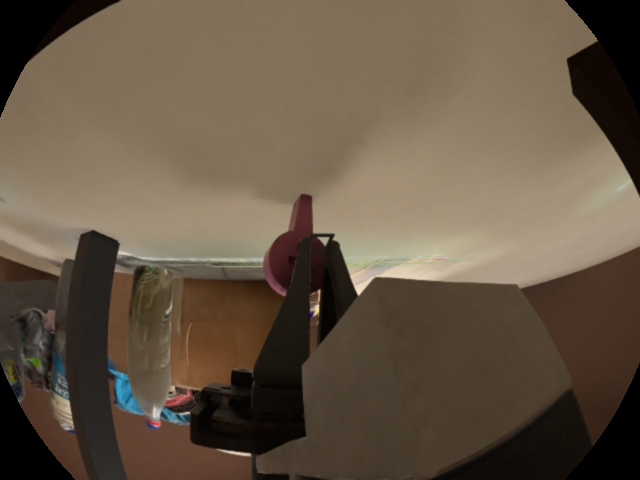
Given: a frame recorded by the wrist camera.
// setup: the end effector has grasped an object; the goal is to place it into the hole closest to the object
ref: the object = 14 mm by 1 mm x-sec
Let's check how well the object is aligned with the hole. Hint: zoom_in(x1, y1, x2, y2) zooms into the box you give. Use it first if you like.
zoom_in(270, 210, 370, 310)
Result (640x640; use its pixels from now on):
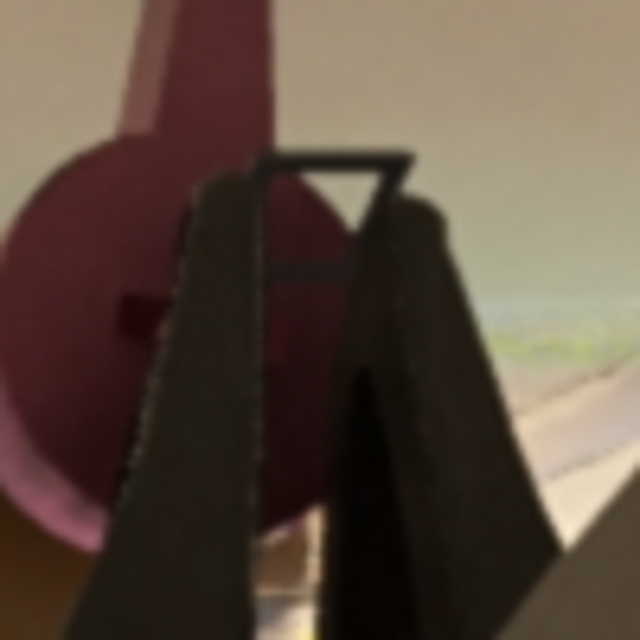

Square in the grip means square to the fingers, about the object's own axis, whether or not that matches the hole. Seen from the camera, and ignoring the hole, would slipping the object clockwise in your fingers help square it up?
Yes

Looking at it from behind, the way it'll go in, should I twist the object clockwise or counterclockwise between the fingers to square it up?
clockwise
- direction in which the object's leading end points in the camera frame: [-0.23, 0.57, 0.79]
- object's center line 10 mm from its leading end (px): (311, 215)

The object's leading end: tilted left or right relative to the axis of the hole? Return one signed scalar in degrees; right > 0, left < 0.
11

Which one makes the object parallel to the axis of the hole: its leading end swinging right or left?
left

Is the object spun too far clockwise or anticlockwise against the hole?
anticlockwise

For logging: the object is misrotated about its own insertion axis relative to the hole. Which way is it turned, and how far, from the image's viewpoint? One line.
counterclockwise 8 degrees
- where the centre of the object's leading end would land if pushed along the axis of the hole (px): (241, 306)
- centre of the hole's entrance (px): (202, 328)
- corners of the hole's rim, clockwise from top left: (120, 290), (285, 321), (282, 365), (115, 335)
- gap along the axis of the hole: 11.1 mm
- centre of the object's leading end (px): (287, 276)

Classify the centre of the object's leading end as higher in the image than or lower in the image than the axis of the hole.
higher

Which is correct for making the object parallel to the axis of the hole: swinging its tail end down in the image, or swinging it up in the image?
down
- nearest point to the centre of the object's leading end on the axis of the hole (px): (246, 299)
